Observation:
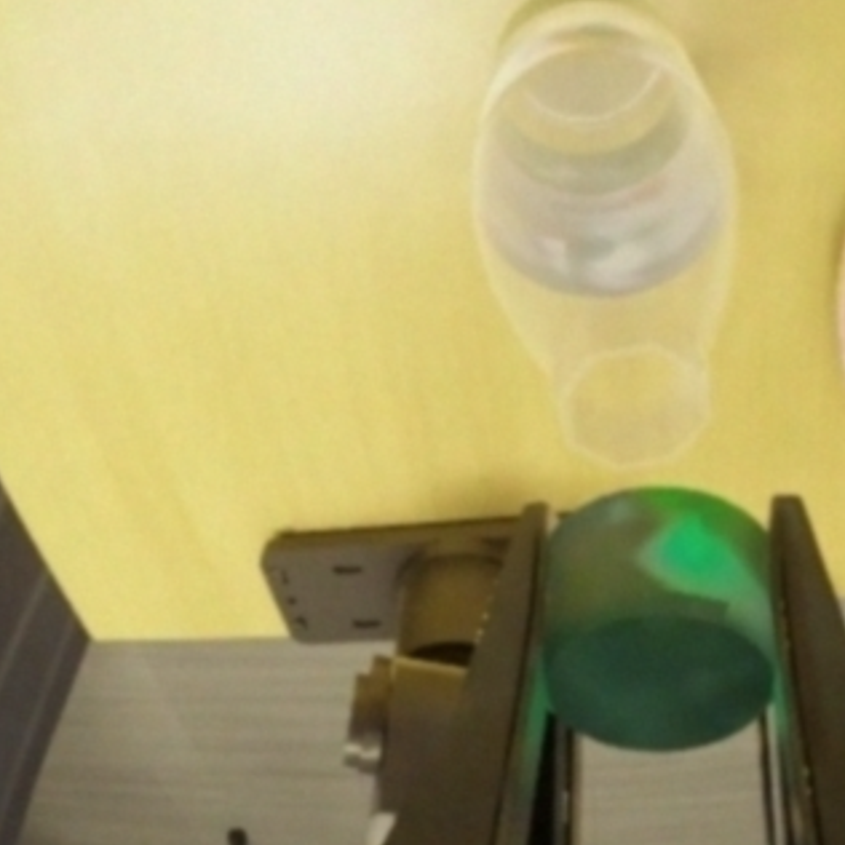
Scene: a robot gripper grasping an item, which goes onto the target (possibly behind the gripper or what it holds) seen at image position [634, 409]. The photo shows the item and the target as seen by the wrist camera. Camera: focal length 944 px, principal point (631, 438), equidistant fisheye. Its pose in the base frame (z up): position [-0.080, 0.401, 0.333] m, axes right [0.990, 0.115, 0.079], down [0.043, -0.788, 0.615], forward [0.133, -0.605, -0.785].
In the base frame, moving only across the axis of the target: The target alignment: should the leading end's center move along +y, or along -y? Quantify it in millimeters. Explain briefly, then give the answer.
Move right ≈ -0.1 mm, along [0.97, 0.23, 0.00]
Move to the far side ≈ -3.6 mm, along [0.23, -0.97, 0.00]
y: -0.1 × 0.23 + -3.6 × -0.97 = 3.5 mm
So: 3.5 mm +y

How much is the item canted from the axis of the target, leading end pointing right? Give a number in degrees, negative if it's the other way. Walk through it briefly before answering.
Leading end at (658, 577)
10 mm back along its center line: (659, 635)
If it were straight, that would be at (666, 635)
The difference has a component of 7.0 px left
At about 8.08 px/mm, that's 7.0 / 8.08 = 0.9 mm
Its rear end leans asin(0.9 / 10) = 5° that way, so its leading end points right
So: +5

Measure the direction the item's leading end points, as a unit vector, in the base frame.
[0.09, 0.00, -1.00]

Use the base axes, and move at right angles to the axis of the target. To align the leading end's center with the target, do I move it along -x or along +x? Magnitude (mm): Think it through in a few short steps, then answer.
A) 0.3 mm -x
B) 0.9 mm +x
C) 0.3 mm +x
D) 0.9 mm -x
Move right ≈ -0.1 mm, along [0.97, 0.23, 0.00]
Move to the far side ≈ -3.6 mm, along [0.23, -0.97, 0.00]
x: -0.1 × 0.97 + -3.6 × 0.23 = -0.9 mm
So: D

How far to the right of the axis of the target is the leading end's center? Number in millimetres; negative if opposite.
+0.1

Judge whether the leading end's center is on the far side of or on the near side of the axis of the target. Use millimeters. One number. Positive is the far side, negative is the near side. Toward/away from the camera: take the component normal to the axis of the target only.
+3.6

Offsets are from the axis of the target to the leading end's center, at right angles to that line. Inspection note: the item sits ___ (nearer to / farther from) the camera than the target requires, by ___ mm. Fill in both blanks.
Farther from, 3.6 mm

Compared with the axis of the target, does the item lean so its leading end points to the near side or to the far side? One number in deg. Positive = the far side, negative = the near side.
+1

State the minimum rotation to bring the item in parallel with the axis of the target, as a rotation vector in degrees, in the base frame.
[0, 5, 0]

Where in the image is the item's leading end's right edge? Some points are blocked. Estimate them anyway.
(780, 567)

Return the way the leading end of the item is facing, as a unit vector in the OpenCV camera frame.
[0.01, -0.61, 0.79]

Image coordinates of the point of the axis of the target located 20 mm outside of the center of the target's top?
(646, 495)

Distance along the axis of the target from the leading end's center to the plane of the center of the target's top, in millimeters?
32.5 mm

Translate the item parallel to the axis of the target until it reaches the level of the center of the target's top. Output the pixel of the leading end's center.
(637, 427)
